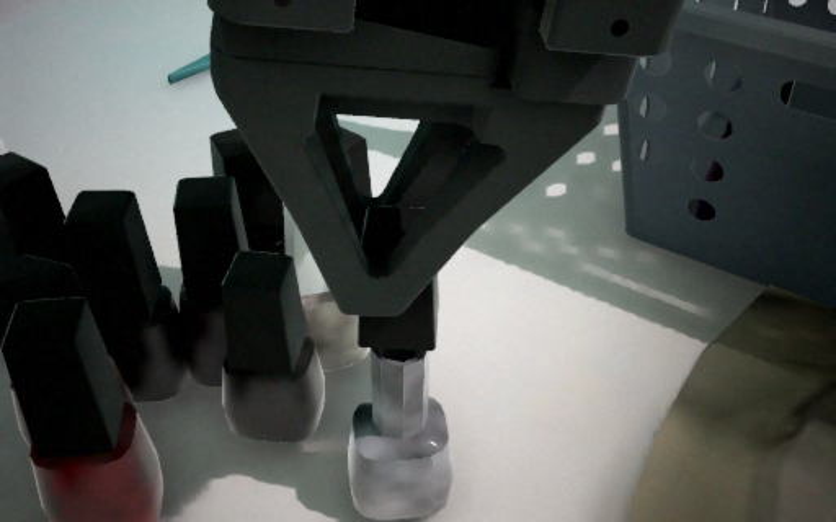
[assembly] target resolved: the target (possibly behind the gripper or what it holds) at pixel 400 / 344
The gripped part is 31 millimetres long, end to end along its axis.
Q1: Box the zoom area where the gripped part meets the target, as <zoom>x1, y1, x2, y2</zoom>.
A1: <zoom>240, 160, 490, 410</zoom>
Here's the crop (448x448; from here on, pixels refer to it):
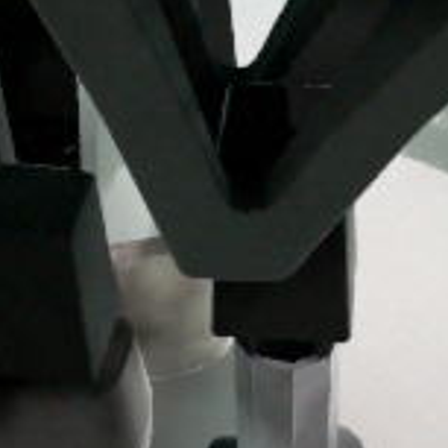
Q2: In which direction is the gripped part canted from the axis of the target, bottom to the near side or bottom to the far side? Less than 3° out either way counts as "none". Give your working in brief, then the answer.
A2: If it were straight, the gripped part would be seen about 47° from end-on
It's seen about 46° from end-on
Its top leans 47 - 46 = 1° to the near side, so its bottom points to the far side
Answer: none
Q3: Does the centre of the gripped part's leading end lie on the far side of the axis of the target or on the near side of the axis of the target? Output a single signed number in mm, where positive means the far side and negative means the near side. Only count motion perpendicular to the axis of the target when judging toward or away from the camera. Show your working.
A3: Bottom at (285, 290), target at (287, 331)
Gap along the axis ≈ 4.0 mm
Pushed straight on, it lands at (285, 311)
Its miss has a component of 20.9 px to the far side
Scale that way ≈ 4.95 px/mm
Offset = 20.9 / 4.95 = 4.2 mm
Answer: 4.2
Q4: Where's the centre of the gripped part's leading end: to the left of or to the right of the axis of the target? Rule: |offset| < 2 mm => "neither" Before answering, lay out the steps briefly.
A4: Bottom at (285, 290), target at (287, 331)
Gap along the axis ≈ 4.0 mm
Pushed straight on, it lands at (285, 311)
Its miss has a component of 2.1 px left
Scale that way ≈ 7.01 px/mm
Offset = 2.1 / 7.01 = 0.3 mm
Answer: neither
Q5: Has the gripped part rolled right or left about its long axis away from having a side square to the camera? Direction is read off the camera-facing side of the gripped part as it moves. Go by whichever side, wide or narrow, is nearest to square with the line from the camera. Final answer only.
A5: Left
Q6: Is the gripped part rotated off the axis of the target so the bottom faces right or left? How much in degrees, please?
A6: 0°
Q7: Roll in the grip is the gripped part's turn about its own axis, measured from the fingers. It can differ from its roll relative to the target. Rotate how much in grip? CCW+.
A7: +9°
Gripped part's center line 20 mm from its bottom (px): (285, 182)
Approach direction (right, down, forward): [-0.01, 0.77, 0.64]
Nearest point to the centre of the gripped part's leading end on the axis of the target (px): (287, 311)
